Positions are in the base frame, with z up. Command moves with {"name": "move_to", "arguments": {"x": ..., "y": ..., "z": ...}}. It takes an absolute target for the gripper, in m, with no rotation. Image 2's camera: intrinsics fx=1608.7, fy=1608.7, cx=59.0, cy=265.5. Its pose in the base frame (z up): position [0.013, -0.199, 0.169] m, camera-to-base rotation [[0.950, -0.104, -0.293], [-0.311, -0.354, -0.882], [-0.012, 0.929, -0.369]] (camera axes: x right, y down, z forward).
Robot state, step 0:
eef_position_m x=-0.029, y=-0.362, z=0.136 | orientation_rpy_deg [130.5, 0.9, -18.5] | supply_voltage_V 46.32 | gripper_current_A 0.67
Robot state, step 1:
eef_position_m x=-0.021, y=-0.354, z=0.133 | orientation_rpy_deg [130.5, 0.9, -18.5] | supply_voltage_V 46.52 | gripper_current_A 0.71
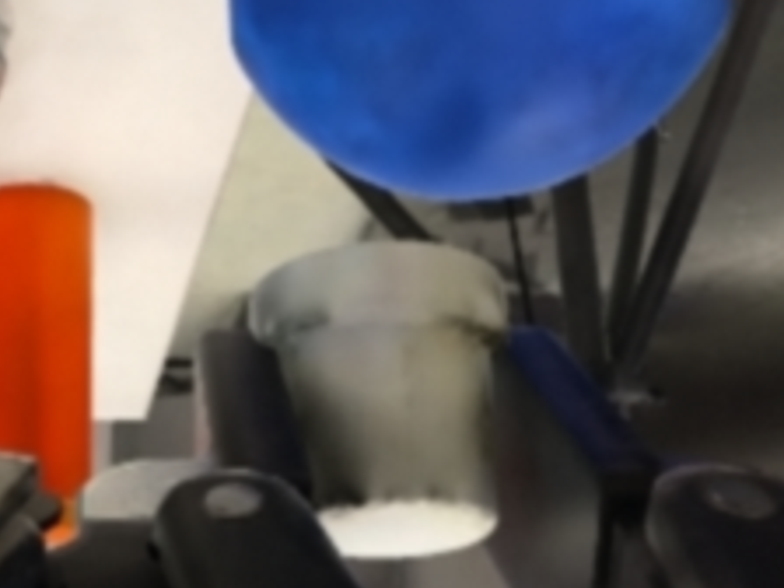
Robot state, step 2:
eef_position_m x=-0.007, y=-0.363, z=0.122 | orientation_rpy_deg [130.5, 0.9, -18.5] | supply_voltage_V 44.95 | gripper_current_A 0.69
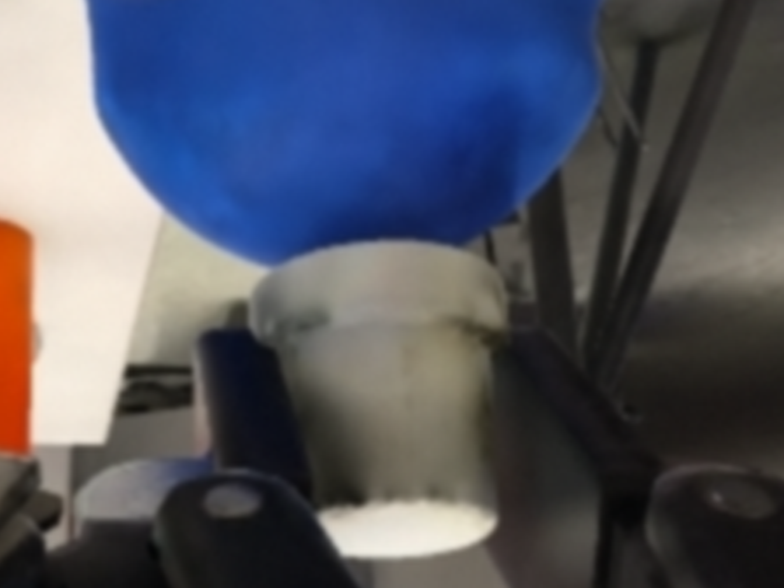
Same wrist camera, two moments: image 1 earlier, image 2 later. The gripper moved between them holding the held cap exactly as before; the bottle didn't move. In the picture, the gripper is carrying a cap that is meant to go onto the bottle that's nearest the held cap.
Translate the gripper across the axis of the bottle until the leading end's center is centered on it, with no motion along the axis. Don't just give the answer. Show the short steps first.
Now at x=-0.007, y=-0.363, z=0.122
Move by x=-0.001, y=-0.002, z=0.000
x: -0.007 - 0.001 = -0.008
y: -0.363 - 0.002 = -0.365
z: 0.122 + 0.000 = 0.122
Answer: {"name": "move_to", "arguments": {"x": -0.008, "y": -0.365, "z": 0.122}}
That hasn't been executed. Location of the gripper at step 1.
x=-0.021, y=-0.354, z=0.133
